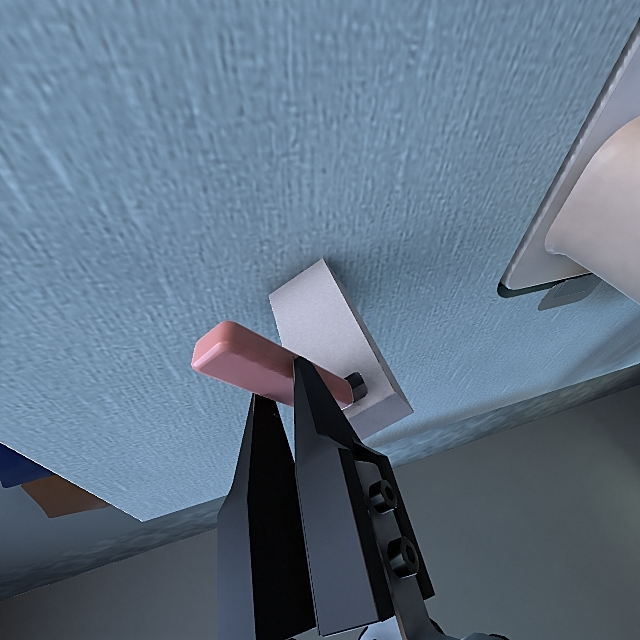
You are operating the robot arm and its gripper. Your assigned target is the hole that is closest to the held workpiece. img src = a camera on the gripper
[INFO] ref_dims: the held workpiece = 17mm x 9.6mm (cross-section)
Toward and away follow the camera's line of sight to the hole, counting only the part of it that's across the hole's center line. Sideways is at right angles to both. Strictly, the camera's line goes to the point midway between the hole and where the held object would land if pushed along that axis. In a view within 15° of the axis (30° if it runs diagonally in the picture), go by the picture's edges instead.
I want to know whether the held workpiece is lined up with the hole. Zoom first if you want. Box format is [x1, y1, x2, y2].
[200, 300, 420, 520]
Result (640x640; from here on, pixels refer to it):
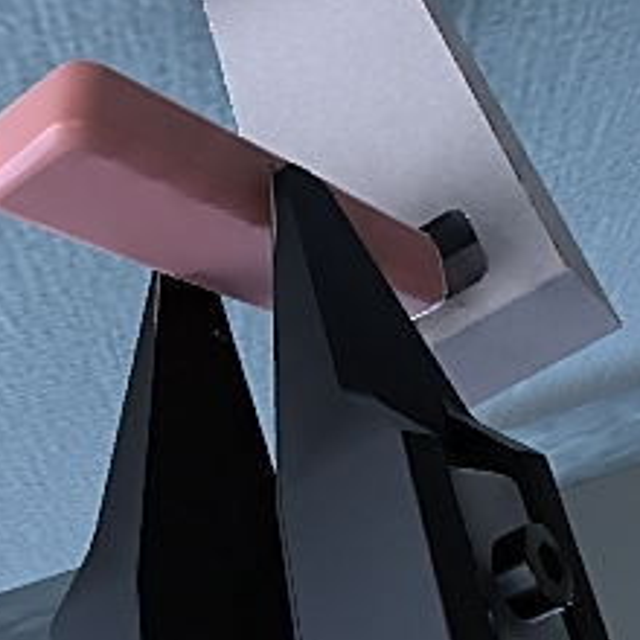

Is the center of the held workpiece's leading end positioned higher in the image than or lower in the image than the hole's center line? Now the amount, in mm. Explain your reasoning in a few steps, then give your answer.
Leading end at (401, 295), hole at (418, 271)
Gap along the axis ≈ 1.4 mm
Pushed straight in, it lands at (406, 298)
Its miss has a component of 28.9 px down in the image
Scale that way ≈ 7.58 px/mm
Offset = 28.9 / 7.58 = 3.8 mm
Final answer: lower, 3.8 mm

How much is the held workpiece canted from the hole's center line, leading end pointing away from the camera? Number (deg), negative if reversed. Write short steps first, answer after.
If it were straight, the held workpiece would be seen about 32° from end-on
It's seen about 42° from end-on
Its rear end leans 42 - 32 = 10° away from the camera, so its leading end points towards the camera
Final answer: -10

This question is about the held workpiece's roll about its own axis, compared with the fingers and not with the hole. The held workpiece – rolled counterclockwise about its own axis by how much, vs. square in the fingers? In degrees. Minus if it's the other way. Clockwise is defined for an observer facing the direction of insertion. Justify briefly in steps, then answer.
Across its leading end, its midline runs from (396, 263) to (406, 328)
Square in the fingers, that would run from (393, 265) to (410, 326)
So it's rolled about 7° clockwise
Final answer: -7

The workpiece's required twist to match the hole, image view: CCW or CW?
CCW

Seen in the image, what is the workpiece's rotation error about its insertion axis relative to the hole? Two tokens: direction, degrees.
clockwise 11

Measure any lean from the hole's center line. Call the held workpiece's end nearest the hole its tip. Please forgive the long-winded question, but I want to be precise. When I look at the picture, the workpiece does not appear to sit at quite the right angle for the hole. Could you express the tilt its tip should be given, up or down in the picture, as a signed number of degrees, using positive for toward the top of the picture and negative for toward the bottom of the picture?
-8°

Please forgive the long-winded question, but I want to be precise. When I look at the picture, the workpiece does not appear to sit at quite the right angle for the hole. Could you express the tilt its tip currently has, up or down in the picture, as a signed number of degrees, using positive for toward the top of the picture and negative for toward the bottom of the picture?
+8°
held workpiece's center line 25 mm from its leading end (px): (267, 235)
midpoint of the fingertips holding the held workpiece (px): (224, 206)
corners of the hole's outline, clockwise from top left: (348, 269), (461, 202), (494, 272), (373, 341)
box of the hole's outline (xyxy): [348, 202, 494, 341]
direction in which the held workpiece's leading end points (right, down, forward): [0.65, 0.44, 0.62]
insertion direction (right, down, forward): [0.48, 0.50, 0.72]
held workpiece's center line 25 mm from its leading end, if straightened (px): (303, 226)
